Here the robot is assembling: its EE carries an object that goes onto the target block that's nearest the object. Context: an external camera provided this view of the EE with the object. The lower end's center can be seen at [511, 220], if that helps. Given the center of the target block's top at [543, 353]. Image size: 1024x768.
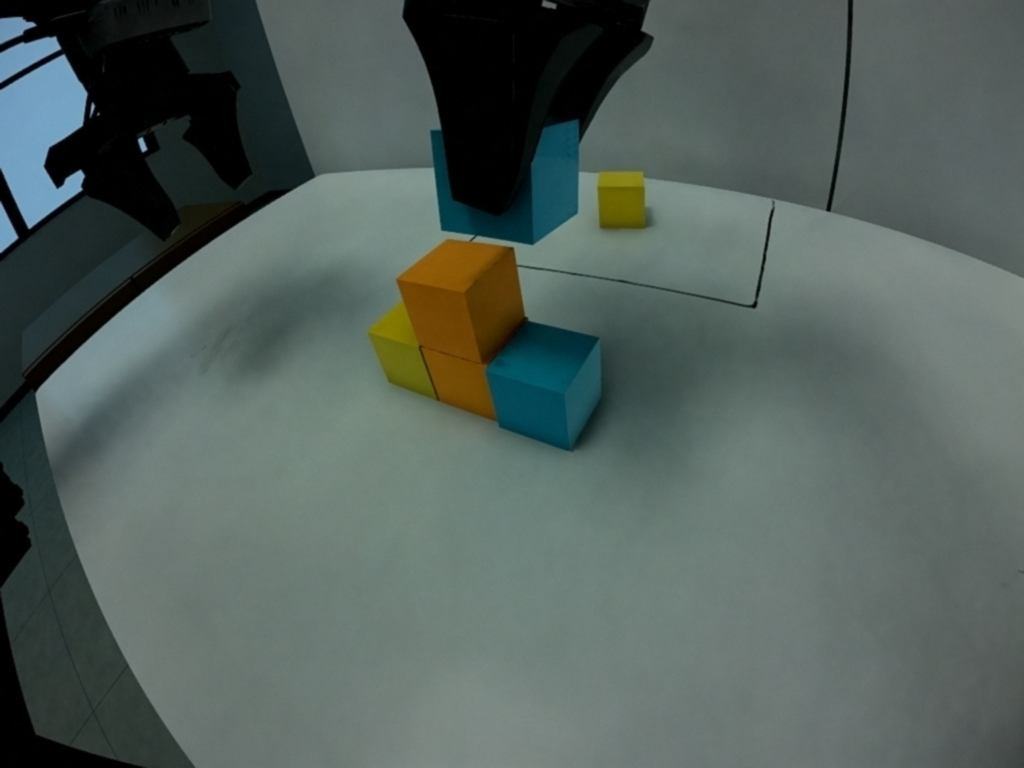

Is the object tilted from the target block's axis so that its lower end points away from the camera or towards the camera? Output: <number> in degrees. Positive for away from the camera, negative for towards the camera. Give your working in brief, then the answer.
If it were straight, the object would be seen about 67° from end-on
It's seen about 71° from end-on
Its tail end leans 71 - 67 = 4° away from the camera, so its lower end points towards the camera
Answer: -4
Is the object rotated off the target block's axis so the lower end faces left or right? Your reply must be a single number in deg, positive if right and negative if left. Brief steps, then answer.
Lower end at [511, 220]
10 mm back along its center line: [510, 196]
If it were straight, that would be at [507, 197]
The difference has a component of 2.8 px right
At about 2.6 px/mm, that's 2.8 / 2.6 = 1.1 mm
Its tail end leans asin(1.1 / 10) = 6° that way, so its lower end points left
Answer: -6
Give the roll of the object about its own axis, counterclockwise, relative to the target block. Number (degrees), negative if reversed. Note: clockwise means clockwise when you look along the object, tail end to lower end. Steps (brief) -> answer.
Across its lower end, its midline runs from [470, 215] to [557, 227]
Matched to the target block, that would run from [470, 214] to [557, 228]
So it's rolled about 1° counterclockwise
Answer: 1
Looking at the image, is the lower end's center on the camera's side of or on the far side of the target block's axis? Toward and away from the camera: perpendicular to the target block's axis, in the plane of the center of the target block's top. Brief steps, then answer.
Lower end at [511, 220], target block at [543, 353]
Gap along the axis ≈ 63.3 mm
Pushed straight on, it lands at [531, 343]
Its miss has a component of 11.6 px away from the camera
Scale that way ≈ 1.36 px/mm
Offset = 11.6 / 1.36 = 8.5 mm
Answer: Far side
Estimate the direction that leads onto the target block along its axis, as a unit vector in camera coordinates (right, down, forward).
[0.15, 0.71, 0.68]
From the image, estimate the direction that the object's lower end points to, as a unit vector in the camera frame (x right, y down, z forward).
[0.04, 0.77, 0.63]
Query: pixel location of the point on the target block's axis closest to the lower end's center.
[525, 227]
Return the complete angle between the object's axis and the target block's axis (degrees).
7°
